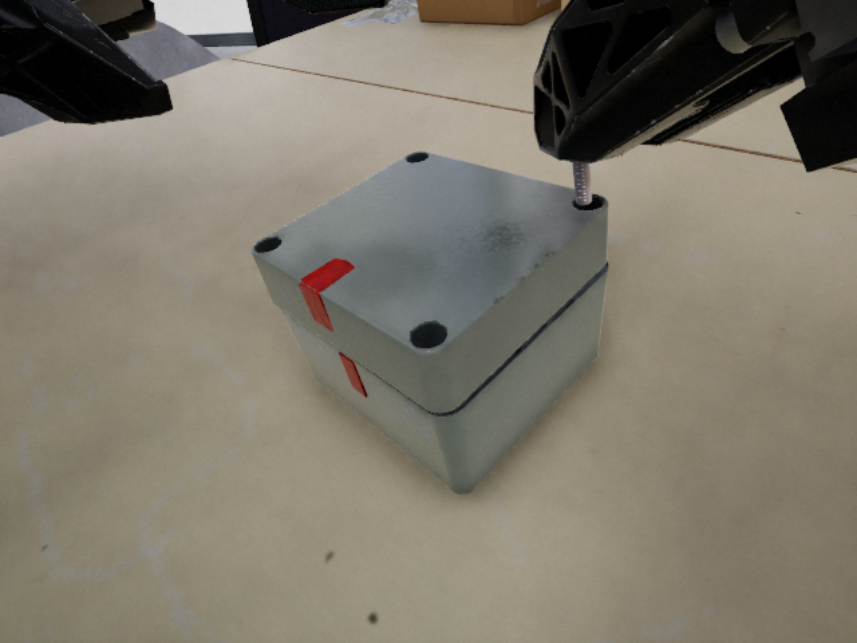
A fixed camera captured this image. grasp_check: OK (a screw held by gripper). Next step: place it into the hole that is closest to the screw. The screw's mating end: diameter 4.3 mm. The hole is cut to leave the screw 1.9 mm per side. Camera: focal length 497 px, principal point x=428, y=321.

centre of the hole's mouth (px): x=587, y=202
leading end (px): x=584, y=203
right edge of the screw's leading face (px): x=592, y=202
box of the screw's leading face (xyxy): [576, 200, 592, 206]
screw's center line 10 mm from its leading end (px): x=581, y=165
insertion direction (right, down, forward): [0.16, 0.74, 0.66]
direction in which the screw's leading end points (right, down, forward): [0.23, 0.85, 0.48]
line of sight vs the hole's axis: 60 degrees
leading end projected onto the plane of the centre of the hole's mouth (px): x=583, y=210
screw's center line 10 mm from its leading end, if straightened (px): x=586, y=167

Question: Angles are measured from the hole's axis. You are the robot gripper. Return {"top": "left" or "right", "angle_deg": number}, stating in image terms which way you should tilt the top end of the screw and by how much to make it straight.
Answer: {"top": "right", "angle_deg": 7}

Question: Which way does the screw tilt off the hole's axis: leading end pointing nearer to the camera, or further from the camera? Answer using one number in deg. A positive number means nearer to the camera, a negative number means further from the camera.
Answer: 11

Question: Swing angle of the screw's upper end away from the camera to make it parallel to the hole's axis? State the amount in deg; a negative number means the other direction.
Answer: -11

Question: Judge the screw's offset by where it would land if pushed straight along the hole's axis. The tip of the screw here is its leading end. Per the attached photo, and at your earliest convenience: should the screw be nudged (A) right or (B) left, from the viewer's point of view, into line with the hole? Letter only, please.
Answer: A

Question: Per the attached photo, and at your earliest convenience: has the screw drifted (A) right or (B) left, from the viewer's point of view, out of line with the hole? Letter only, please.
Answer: B

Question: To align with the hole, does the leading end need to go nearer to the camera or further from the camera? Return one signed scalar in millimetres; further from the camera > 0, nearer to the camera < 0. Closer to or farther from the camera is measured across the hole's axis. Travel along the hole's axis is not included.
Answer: 4.5

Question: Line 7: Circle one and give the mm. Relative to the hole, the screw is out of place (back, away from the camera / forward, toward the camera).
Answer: Forward, toward the camera, 4.5 mm
